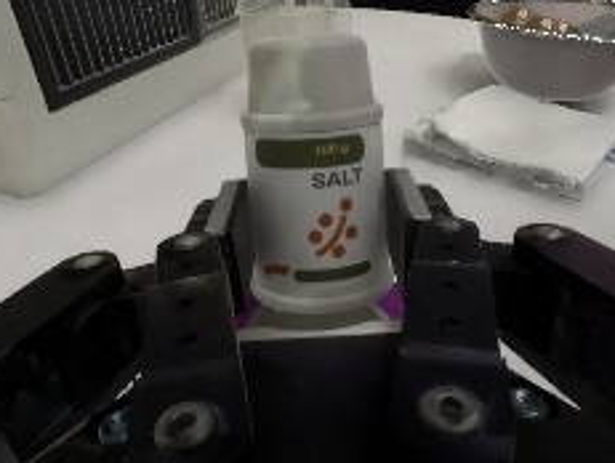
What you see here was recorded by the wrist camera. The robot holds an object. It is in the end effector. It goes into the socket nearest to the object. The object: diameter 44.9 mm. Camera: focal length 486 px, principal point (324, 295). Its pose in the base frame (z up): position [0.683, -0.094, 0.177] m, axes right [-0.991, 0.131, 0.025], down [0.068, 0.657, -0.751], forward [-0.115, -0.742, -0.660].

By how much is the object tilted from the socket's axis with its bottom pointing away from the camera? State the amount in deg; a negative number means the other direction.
-15

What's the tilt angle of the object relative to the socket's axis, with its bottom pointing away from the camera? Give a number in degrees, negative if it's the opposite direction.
-15

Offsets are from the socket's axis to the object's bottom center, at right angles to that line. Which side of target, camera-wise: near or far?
Near.

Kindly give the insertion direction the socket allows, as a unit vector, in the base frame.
[0.00, 0.00, -1.00]

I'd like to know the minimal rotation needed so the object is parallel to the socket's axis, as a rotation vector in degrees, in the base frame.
[-15, -2, 0]

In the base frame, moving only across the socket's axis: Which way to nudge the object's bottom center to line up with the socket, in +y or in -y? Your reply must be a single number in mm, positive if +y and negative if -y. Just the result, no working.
-4.3

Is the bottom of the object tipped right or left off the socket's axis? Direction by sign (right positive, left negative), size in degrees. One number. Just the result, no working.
5

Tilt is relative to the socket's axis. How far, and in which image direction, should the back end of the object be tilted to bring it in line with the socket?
5° to the right
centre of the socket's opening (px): (320, 335)
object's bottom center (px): (322, 282)
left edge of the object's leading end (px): (251, 285)
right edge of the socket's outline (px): (388, 337)
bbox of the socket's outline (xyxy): [251, 290, 389, 391]
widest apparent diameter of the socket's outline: 138 px
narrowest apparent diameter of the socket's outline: 100 px
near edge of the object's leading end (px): (319, 316)
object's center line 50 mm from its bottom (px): (312, 113)
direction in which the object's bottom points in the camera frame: [0.05, 0.89, 0.44]
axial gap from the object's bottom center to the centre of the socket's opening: 28.6 mm
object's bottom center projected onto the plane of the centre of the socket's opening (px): (320, 344)
